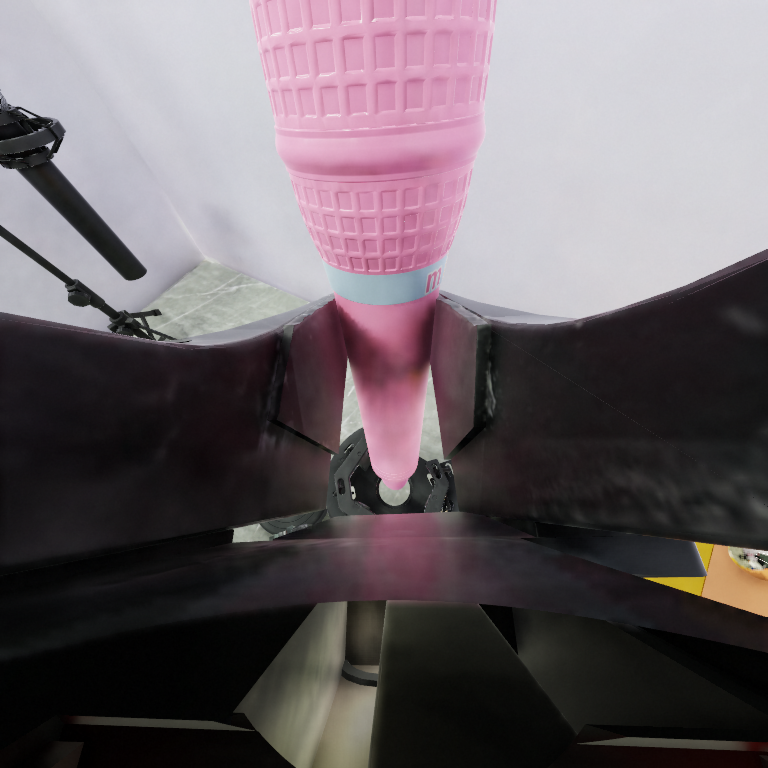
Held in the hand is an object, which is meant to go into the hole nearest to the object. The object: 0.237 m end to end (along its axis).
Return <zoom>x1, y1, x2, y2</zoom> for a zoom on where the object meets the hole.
<zoom>330, 440, 440, 550</zoom>
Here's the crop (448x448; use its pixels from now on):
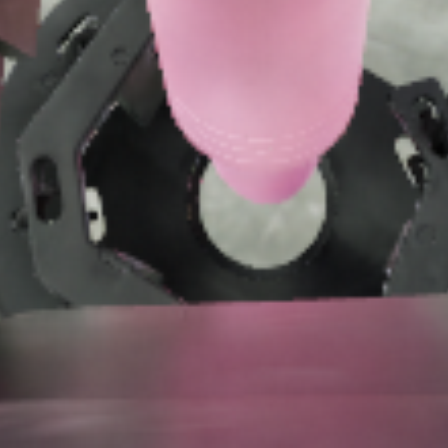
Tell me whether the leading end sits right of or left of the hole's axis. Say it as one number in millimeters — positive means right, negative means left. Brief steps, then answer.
Leading end at (266, 163), hole at (260, 197)
Gap along the axis ≈ 28.7 mm
Pushed straight in, it lands at (268, 183)
Its miss has a component of 8.5 px right
Scale that way ≈ 4.67 px/mm
Offset = 8.5 / 4.67 = 1.8 mm
Final answer: +1.8
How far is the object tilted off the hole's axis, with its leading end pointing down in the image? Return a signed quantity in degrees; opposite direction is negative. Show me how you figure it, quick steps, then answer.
Leading end at (266, 163)
50 mm back along its center line: (260, 39)
If it were straight, that would be at (261, 115)
The difference has a component of 78.3 px up in the image
At about 6.58 px/mm, that's 78.3 / 6.58 = 11.9 mm
Its top leans asin(11.9 / 50) = 14° that way, so its leading end points down in the image
Final answer: +14
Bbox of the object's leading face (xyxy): [222, 122, 310, 207]
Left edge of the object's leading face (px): (222, 164)
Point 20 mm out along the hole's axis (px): (258, 185)
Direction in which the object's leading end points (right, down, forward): [0.05, 0.66, 0.75]
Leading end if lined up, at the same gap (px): (257, 179)
